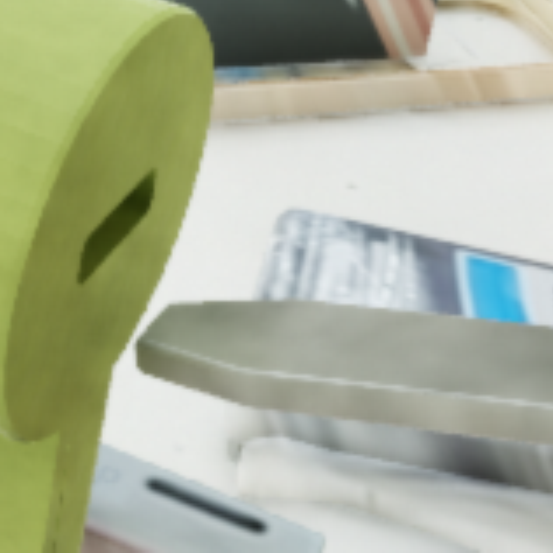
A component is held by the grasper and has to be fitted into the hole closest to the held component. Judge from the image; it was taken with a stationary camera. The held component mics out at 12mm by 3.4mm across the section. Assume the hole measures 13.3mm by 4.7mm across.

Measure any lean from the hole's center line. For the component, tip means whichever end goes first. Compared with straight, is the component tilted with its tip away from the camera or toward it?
It's tilted with its tip away from the camera.
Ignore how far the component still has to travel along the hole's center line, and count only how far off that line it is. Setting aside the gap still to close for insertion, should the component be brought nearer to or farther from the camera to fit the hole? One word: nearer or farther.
nearer
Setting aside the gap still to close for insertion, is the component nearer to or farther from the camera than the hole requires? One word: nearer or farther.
farther
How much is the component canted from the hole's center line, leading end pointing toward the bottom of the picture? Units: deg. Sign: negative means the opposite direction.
13
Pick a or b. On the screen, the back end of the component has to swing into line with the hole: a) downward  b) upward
a
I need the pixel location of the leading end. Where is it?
(150,336)
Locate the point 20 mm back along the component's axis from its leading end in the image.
(379,363)
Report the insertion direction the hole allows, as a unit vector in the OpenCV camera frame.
[-0.92, -0.30, 0.25]
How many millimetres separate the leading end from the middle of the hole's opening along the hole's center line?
4.1 mm
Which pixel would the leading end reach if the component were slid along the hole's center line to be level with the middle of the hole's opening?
(105,319)
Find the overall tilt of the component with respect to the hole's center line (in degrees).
18
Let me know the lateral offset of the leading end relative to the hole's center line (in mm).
9.5
